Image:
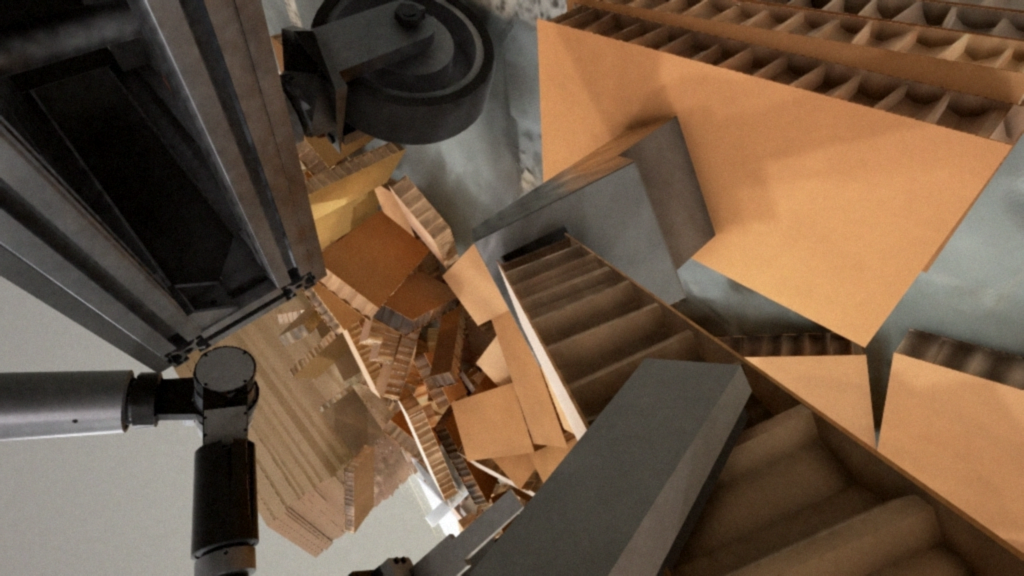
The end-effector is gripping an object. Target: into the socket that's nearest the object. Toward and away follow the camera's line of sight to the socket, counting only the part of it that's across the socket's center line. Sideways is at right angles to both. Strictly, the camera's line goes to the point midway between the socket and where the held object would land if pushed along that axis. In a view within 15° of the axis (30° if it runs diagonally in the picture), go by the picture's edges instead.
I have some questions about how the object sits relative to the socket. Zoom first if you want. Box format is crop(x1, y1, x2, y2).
crop(350, 200, 640, 490)
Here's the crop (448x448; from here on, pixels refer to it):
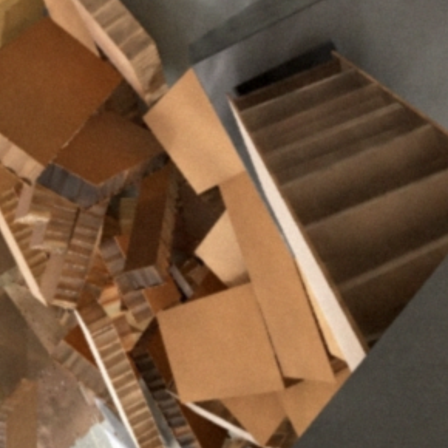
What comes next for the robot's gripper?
Swing the object's back end 4° left, pivoting on its leading end. Turn it 6° counterclockwise, as seen from its back end. Shift the object 3 mm right. Then slide it straight in.
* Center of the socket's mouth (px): [307, 111]
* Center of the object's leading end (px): [298, 122]
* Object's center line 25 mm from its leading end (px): [325, 157]
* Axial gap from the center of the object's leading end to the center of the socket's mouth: 5 mm
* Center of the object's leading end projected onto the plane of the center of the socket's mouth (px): [294, 116]
